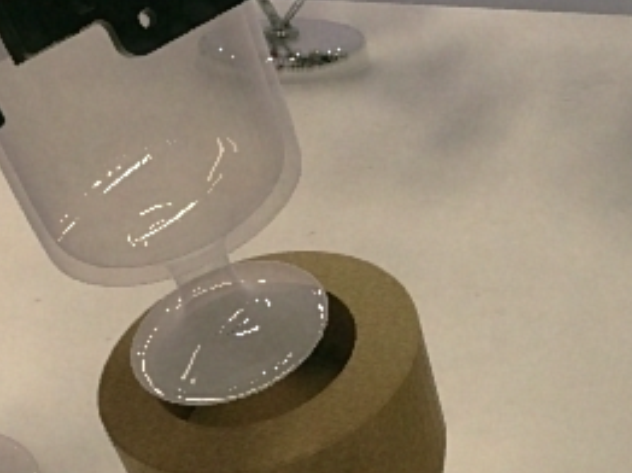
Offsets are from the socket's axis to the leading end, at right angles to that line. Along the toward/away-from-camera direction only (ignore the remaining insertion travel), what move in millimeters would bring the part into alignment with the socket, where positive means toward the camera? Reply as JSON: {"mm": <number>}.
{"mm": 6}

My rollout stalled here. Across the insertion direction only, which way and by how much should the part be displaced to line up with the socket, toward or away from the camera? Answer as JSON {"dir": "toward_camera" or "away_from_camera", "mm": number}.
{"dir": "toward_camera", "mm": 6}

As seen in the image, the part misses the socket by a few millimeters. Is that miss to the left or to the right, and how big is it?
To the left, 4 mm

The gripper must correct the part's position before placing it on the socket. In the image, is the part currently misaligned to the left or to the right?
To the left
